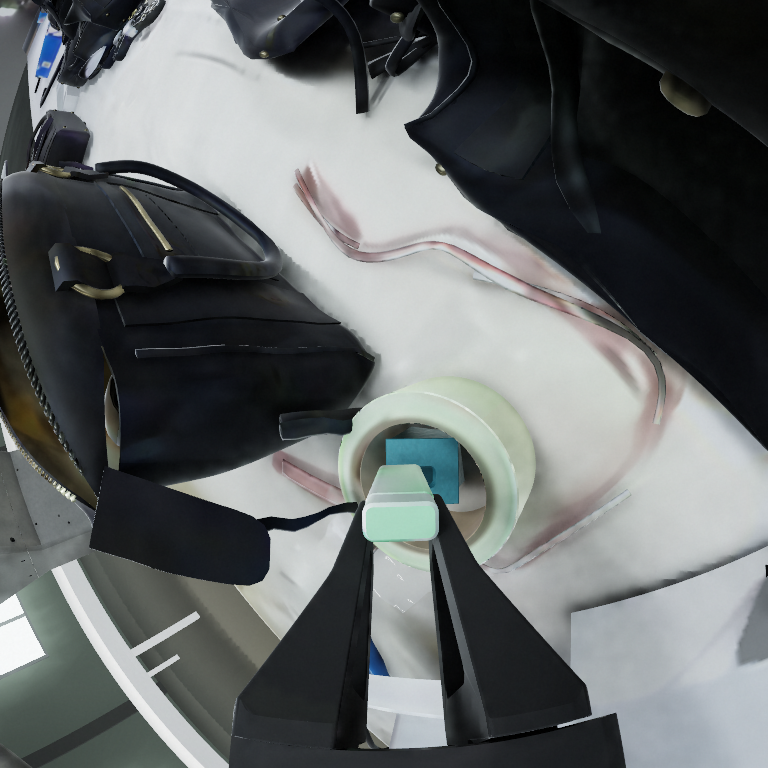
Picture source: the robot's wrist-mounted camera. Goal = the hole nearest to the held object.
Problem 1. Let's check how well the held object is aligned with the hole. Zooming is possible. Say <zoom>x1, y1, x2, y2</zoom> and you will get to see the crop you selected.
<zoom>360, 410, 480, 530</zoom>
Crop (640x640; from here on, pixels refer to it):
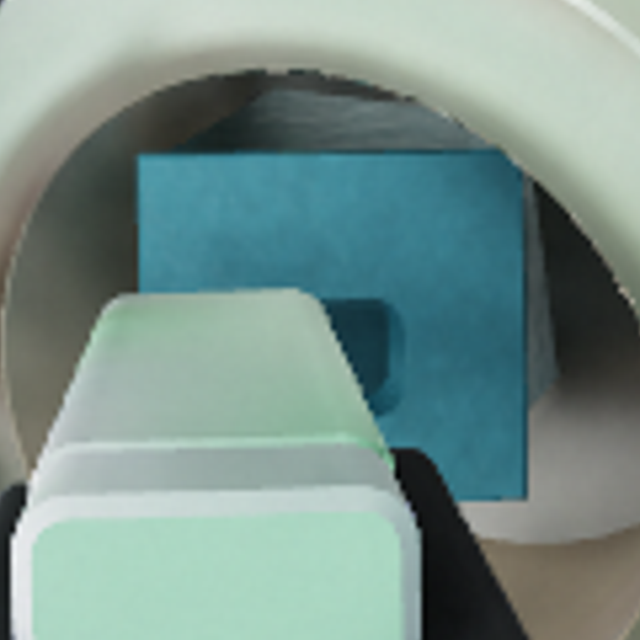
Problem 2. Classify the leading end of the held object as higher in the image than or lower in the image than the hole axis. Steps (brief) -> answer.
Leading end at [212, 352], hole at [299, 360]
Gap along the axis ≈ 21.0 mm
Pushed straight in, it lands at [214, 337]
Its miss has a component of 23.4 px toward the top of the picture
Scale that way ≈ 10.04 px/mm
Offset = 23.4 / 10.04 = 2.3 mm
Answer: higher
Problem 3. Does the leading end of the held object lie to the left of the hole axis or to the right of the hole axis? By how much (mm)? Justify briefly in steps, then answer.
Leading end at [212, 352], hole at [299, 360]
Gap along the axis ≈ 21.0 mm
Pushed straight in, it lands at [214, 337]
Its miss has a component of 84.9 px left
Scale that way ≈ 10.15 px/mm
Offset = 84.9 / 10.15 = 8.4 mm
Answer: left, 8.4 mm
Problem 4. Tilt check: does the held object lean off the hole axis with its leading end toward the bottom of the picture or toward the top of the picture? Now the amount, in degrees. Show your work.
Leading end at [212, 352]
50 mm back along its center line: [214, 459]
If it were straight, that would be at [205, 407]
The difference has a component of 51.4 px toward the bottom of the picture
At about 15.13 px/mm, that's 51.4 / 15.13 = 3.4 mm
Its back end leans asin(3.4 / 50) = 4° that way, so its leading end points toward the top of the picture
Answer: up, 4°
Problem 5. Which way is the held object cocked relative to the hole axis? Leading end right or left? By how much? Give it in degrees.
left, 1°
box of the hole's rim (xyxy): [192, 297, 405, 421]
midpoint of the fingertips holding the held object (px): [212, 525]
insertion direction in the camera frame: [0.05, 0.16, 0.99]
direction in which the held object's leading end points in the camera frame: [0.04, 0.09, 0.99]
